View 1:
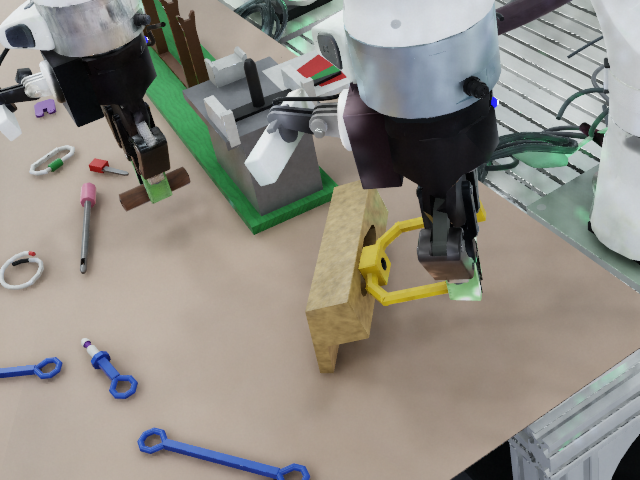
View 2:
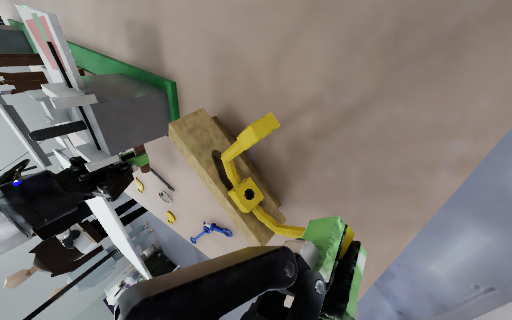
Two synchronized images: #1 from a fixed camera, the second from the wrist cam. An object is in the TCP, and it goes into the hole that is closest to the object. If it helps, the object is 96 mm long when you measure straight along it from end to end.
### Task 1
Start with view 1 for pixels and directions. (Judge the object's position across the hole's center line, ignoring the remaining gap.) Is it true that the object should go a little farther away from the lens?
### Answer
Yes
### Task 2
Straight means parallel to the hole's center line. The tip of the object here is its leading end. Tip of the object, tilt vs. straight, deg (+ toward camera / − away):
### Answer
-2°
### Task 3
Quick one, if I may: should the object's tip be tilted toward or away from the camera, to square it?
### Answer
Toward
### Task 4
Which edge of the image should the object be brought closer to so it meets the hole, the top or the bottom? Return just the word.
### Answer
top
